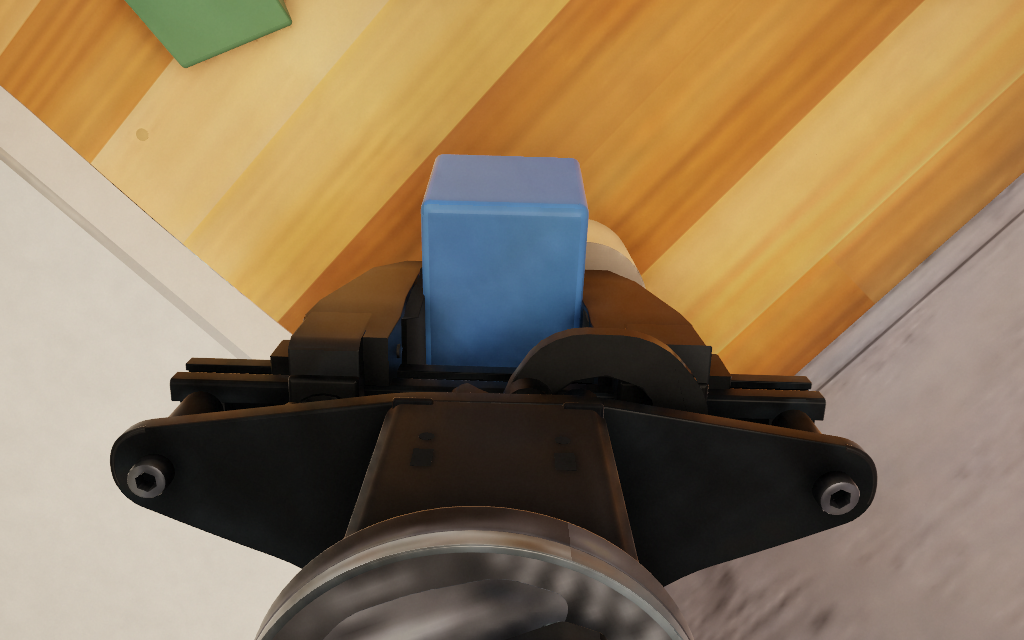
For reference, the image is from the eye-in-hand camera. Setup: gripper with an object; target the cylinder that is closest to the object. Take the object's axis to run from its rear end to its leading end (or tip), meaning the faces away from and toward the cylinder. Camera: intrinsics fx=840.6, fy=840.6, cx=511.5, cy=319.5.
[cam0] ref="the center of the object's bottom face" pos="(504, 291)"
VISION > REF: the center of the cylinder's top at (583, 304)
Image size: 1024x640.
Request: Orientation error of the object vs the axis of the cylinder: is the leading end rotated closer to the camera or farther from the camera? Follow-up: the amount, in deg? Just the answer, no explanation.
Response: Closer, 10°
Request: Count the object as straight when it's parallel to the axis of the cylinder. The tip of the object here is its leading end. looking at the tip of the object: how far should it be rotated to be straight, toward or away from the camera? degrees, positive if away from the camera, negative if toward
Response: +10°
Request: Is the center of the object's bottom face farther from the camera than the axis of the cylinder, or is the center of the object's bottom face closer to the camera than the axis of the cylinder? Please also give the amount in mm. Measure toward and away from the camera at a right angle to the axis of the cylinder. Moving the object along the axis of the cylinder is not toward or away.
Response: Closer, 6.1 mm
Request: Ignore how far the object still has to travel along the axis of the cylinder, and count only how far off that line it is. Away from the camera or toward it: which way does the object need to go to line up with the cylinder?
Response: away
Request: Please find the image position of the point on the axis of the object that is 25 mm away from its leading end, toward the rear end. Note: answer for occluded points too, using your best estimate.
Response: (501, 347)
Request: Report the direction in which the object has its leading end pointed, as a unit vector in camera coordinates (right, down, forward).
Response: [0.01, -0.45, 0.89]
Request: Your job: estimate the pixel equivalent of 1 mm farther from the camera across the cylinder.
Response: 4.3
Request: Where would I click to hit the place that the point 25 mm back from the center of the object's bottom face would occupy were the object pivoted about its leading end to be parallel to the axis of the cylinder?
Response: (501, 326)
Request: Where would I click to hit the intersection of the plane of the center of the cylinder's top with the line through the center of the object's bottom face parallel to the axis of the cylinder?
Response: (504, 284)
